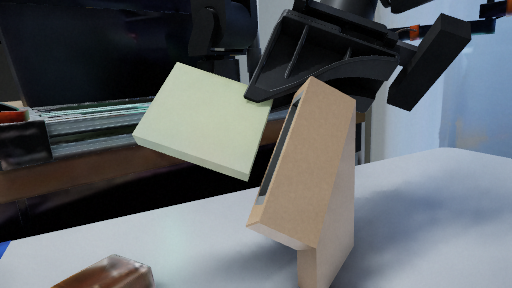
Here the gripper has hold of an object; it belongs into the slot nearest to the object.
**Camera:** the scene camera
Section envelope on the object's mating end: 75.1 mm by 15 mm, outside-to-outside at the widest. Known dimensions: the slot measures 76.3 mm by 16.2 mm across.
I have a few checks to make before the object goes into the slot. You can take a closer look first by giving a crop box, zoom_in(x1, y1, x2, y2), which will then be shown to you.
zoom_in(110, 0, 350, 240)
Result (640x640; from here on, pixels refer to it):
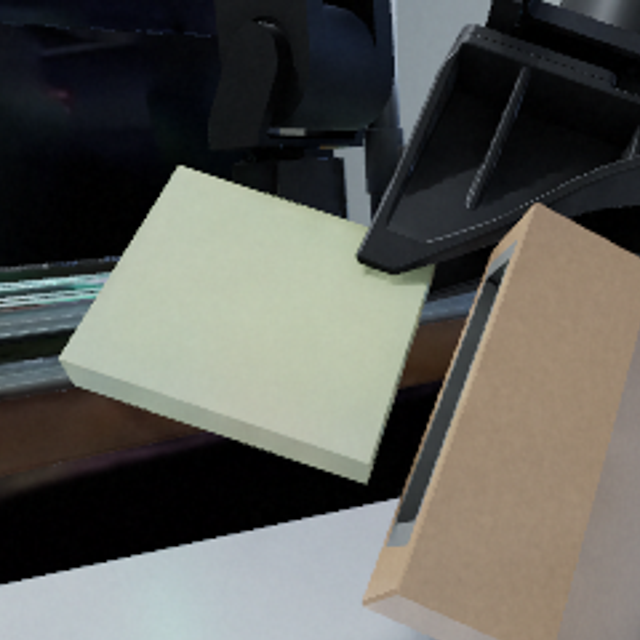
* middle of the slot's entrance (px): [454, 386]
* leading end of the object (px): [405, 360]
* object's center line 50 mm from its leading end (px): [226, 309]
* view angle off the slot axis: 77°
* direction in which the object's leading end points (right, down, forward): [0.96, 0.27, -0.06]
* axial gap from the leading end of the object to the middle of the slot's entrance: 11.2 mm
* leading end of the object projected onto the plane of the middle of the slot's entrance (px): [442, 378]
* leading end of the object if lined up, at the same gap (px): [414, 366]
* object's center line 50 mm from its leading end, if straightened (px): [232, 274]
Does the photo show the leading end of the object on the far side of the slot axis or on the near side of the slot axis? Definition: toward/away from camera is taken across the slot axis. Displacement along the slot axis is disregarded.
far side
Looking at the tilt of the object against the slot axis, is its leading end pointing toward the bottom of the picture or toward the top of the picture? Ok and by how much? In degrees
up, 11°
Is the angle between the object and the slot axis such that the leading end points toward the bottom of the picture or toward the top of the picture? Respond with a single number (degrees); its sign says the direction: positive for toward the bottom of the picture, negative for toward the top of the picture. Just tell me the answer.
-11
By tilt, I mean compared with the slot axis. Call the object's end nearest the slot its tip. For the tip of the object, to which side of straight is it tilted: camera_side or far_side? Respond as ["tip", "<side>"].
["tip", "camera_side"]
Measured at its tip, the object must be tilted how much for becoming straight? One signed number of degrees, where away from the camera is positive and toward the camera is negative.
+12°
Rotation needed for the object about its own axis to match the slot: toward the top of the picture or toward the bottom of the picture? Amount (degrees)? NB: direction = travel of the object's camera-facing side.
down, 10°
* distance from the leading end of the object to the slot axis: 18.0 mm
